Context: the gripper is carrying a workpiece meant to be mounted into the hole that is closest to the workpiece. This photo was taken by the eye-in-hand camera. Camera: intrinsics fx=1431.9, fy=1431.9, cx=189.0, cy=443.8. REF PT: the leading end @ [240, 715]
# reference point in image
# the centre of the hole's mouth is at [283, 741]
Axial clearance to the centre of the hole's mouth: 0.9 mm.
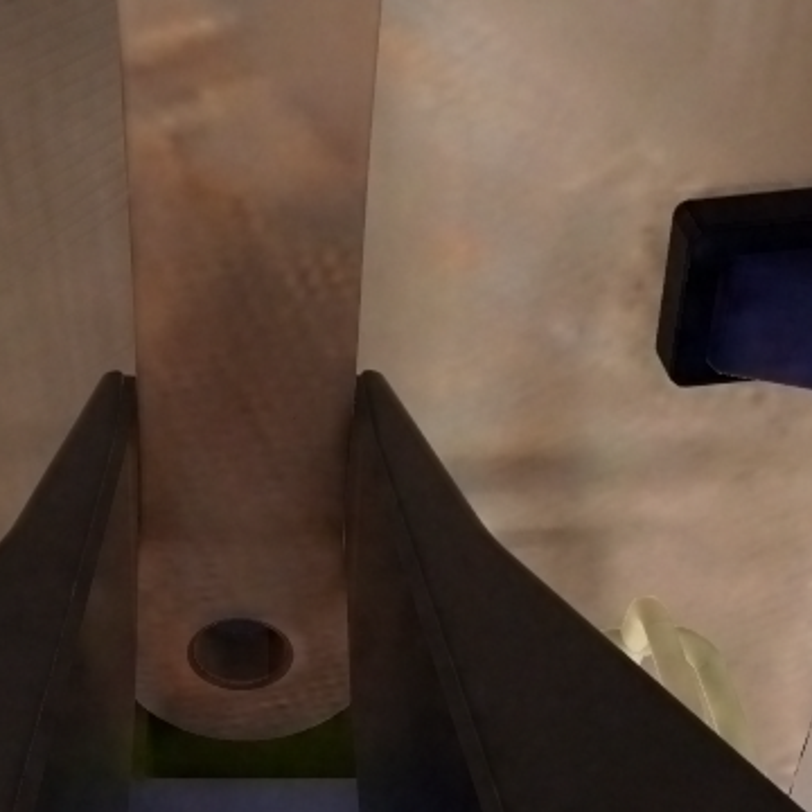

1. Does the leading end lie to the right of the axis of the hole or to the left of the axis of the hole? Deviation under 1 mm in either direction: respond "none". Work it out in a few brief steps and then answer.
Leading end at [240, 715], hole at [283, 741]
Gap along the axis ≈ 0.9 mm
Pushed straight in, it lands at [240, 720]
Its miss has a component of 42.2 px to the left
Scale that way ≈ 9.83 px/mm
Offset = 42.2 / 9.83 = 4.3 mm
So: left
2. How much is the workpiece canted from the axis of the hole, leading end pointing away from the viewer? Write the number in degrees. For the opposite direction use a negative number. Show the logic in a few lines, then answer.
Leading end at [240, 715]
50 mm back along its center line: [247, 308]
If it were straight, that would be at [233, 303]
The difference has a component of 5.6 px toward the viewer
At about 6.85 px/mm, that's 5.6 / 6.85 = 0.8 mm
Its back end leans asin(0.8 / 50) = 1° that way, so its leading end points away from the viewer
So: 1
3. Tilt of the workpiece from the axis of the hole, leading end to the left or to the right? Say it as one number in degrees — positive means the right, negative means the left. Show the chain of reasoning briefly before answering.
Leading end at [240, 715]
50 mm back along its center line: [247, 308]
If it were straight, that would be at [233, 303]
The difference has a component of 14.0 px to the right
At about 12.47 px/mm, that's 14.0 / 12.47 = 1.1 mm
Its back end leans asin(1.1 / 50) = 1° that way, so its leading end points to the left
So: -1
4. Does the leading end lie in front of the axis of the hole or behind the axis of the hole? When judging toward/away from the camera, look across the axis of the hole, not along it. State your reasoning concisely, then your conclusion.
Leading end at [240, 715], hole at [283, 741]
Gap along the axis ≈ 0.9 mm
Pushed straight in, it lands at [240, 720]
Its miss has a component of 20.1 px away from the viewer
Scale that way ≈ 7.67 px/mm
Offset = 20.1 / 7.67 = 2.6 mm
So: behind
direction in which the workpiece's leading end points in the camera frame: [0.01, 0.77, 0.64]
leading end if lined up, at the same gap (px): [283, 735]
